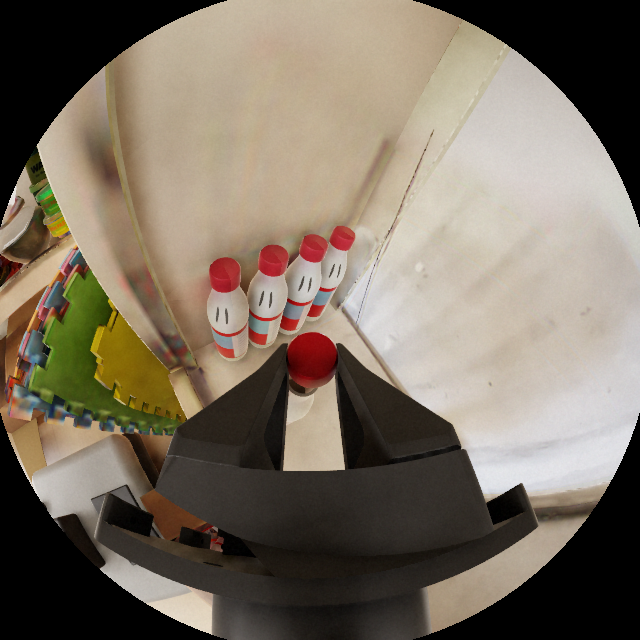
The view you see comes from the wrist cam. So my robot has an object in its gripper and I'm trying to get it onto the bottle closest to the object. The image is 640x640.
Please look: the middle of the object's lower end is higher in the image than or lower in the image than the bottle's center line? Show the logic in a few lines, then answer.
Lower end at x=312, y=364, bottle at x=302, y=379
Gap along the axis ≈ 23.5 mm
Pushed straight on, it lands at x=302, y=377
Its miss has a component of 2.4 px toward the top of the picture
Scale that way ≈ 1.59 px/mm
Offset = 2.4 / 1.59 = 1.5 mm
So: Higher

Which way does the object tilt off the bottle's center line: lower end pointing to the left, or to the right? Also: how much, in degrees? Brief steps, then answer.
Lower end at x=312, y=364
10 mm back along its center line: x=312, y=357
If it were straight, that would be at x=317, y=357
The difference has a component of 5.2 px to the left
At about 2.07 px/mm, that's 5.2 / 2.07 = 2.5 mm
Its top leans asin(2.5 / 10) = 14° that way, so its lower end points to the right
So: Right, 14°

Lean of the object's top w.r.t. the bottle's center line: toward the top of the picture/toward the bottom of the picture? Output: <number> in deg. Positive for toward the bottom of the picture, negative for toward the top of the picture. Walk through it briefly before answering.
Lower end at x=312, y=364
10 mm back along its center line: x=312, y=357
If it were straight, that would be at x=317, y=357
The difference has a component of 0.1 px toward the top of the picture
At about 1.97 px/mm, that's 0.1 / 1.97 = 0.1 mm
Its top leans asin(0.1 / 10) = 1° that way, so its lower end points toward the bottom of the picture
So: -1

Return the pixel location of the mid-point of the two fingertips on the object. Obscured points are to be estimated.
x=311, y=352

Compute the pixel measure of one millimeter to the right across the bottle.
1.6

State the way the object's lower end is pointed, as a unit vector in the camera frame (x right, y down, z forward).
[-0.03, 0.52, 0.85]

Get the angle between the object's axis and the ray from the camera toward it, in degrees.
20°

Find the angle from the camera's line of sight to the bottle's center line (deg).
20°
